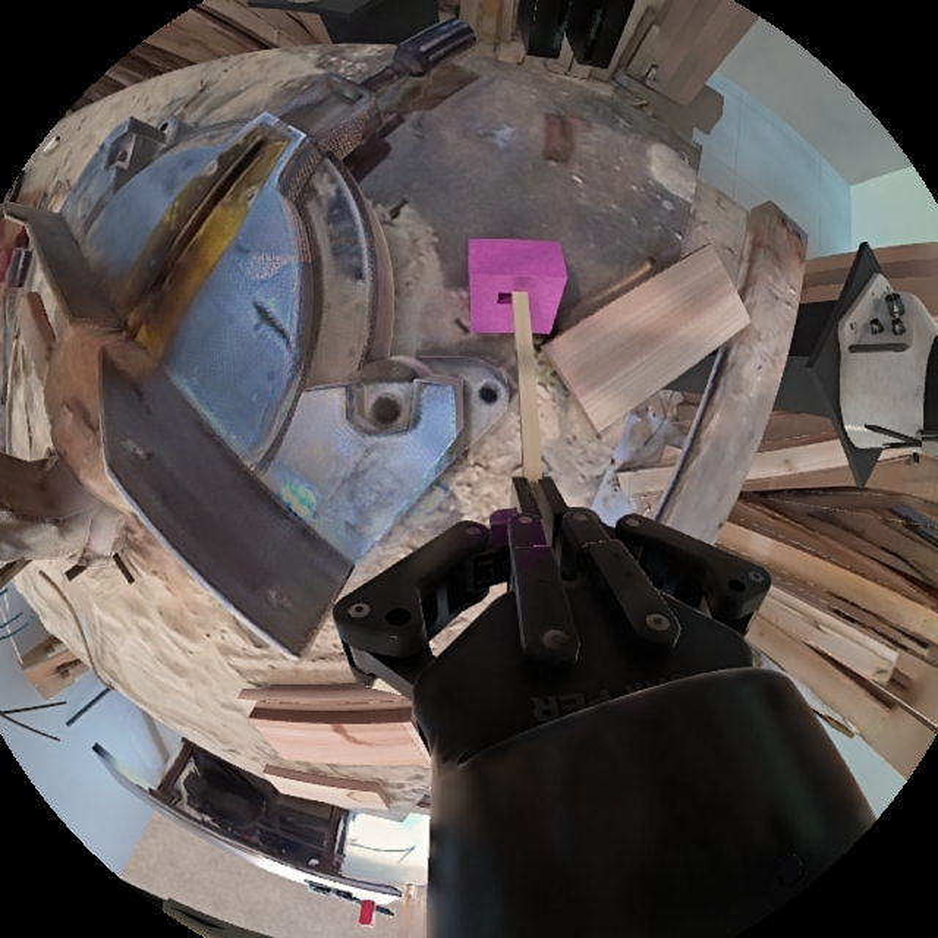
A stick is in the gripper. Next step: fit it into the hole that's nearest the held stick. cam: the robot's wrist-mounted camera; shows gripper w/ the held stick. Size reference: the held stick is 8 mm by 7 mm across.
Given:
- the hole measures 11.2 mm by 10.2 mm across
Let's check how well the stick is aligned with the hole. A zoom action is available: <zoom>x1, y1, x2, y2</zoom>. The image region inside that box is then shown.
<zoom>450, 200, 600, 350</zoom>
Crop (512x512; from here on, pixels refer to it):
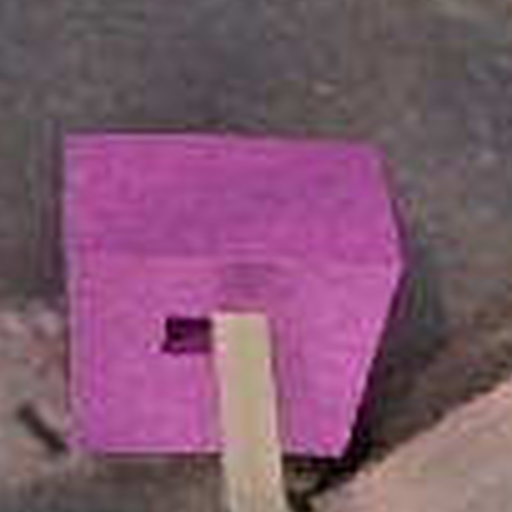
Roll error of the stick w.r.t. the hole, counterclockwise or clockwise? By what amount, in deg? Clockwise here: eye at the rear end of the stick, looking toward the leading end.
Hard to tell from this view: probably between 28.0 deg clockwise and 12.0 deg counterclockwise. A closer look or another angle would help.
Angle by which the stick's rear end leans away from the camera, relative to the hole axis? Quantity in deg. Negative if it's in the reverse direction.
5.6
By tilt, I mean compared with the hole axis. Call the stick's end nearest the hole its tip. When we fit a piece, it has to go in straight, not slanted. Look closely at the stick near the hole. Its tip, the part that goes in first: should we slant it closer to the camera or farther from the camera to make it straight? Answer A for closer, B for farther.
B
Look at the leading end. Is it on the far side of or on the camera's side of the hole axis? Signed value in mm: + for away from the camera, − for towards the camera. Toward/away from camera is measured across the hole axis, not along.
-12
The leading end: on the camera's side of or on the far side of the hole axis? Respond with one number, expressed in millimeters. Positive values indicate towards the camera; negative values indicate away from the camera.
12
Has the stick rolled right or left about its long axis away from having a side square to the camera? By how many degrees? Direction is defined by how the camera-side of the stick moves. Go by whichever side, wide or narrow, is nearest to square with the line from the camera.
Can't tell exactly from this view: somewhere between 7.0 deg left and 32.0 deg right. I'd look again from closer, or from another side.
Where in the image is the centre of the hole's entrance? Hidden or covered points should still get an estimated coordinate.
(197, 337)
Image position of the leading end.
(236, 325)
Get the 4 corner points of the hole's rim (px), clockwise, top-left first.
(165, 317), (233, 318), (227, 356), (161, 355)
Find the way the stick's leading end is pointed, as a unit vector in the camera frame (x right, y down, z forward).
[-0.02, -0.99, 0.14]
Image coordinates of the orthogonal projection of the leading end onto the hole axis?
(200, 372)
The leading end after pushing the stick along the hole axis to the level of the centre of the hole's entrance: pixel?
(232, 289)
